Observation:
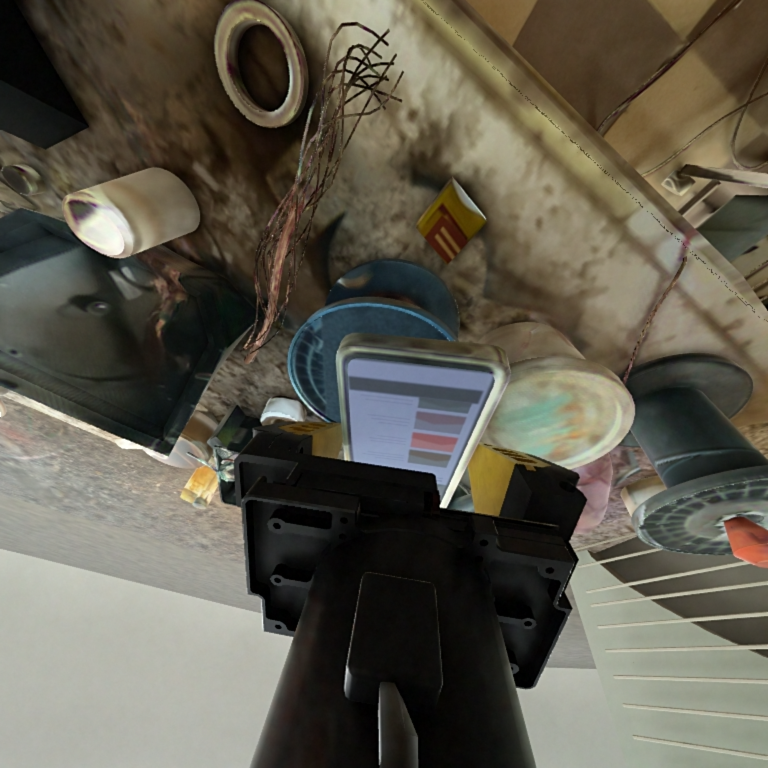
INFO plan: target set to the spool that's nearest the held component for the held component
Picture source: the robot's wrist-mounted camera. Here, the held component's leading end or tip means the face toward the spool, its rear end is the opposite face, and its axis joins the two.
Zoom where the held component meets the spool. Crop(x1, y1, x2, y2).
crop(190, 180, 600, 590)
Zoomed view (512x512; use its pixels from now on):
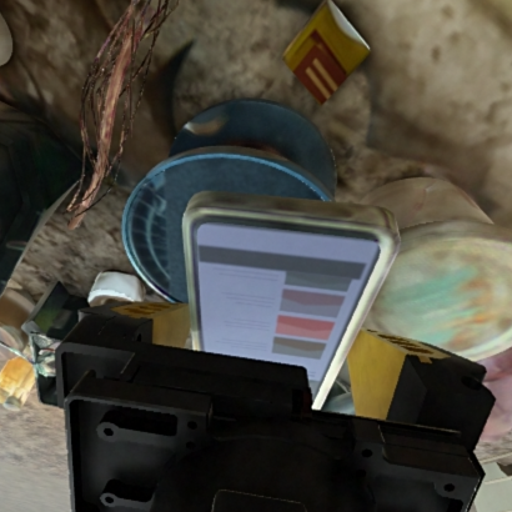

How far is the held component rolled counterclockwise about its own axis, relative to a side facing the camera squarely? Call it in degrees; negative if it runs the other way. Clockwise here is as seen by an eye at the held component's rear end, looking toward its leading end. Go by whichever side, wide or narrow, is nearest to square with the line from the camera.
-2

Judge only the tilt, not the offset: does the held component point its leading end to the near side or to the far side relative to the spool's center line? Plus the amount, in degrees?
near side, 4°

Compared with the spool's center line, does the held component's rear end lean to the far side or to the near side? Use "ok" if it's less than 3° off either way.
far side

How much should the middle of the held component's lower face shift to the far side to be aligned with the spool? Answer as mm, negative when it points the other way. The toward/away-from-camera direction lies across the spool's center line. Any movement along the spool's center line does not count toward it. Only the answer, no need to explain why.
-10.0

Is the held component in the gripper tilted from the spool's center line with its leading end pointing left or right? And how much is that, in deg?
right, 1°

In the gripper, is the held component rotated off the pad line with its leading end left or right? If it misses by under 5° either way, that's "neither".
neither
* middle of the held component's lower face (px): [268, 324]
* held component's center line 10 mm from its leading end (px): [267, 340]
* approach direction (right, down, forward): [0.12, -0.68, 0.73]
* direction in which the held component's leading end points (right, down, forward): [0.14, -0.72, 0.68]
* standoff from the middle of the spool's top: 40.4 mm
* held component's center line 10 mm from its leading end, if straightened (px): [267, 340]
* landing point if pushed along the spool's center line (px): [273, 270]
